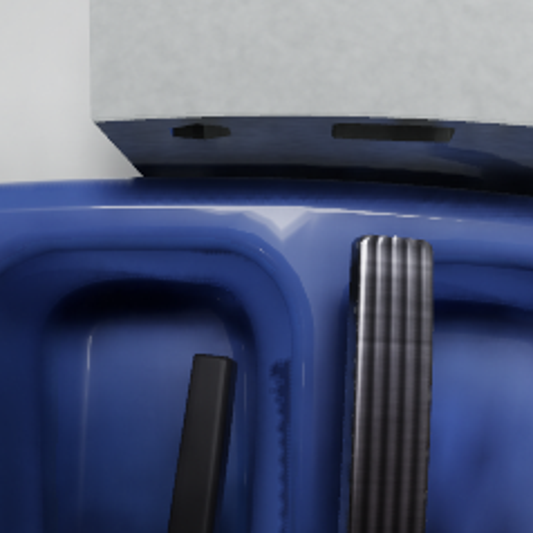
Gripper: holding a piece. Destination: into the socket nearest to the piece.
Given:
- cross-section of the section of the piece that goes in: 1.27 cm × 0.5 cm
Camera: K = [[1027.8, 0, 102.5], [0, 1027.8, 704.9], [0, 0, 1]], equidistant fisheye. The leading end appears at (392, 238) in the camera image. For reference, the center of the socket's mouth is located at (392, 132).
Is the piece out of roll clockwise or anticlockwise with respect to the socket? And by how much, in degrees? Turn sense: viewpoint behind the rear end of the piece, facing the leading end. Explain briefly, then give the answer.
Across its leading end, its midline runs from (355, 234) to (428, 242)
Matched to the socket, that would run from (352, 236) to (431, 240)
So it's rolled about 19° clockwise
Answer: Clockwise, 19°
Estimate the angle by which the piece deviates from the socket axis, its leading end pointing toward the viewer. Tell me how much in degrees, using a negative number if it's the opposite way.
+1
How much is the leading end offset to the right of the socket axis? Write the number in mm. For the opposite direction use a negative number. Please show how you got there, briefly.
Leading end at (392, 238), socket at (392, 132)
Gap along the axis ≈ 16.8 mm
Pushed straight in, it lands at (389, 129)
Its miss has a component of 3.0 px to the left
Scale that way ≈ 6.74 px/mm
Offset = 3.0 / 6.74 = 0.4 mm
Answer: -0.4
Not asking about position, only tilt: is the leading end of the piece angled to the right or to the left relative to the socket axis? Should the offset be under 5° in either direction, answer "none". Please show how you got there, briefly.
Leading end at (392, 238)
30 mm back along its center line: (386, 438)
If it were straight, that would be at (391, 438)
The difference has a component of 4.8 px to the left
At about 6.7 px/mm, that's 4.8 / 6.7 = 0.7 mm
Its rear end leans asin(0.7 / 30) = 1° that way, so its leading end points to the right
Answer: none
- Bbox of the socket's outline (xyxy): [332, 123, 455, 142]
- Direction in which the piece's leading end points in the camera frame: [0.00, -0.95, -0.33]
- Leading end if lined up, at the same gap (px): (395, 240)
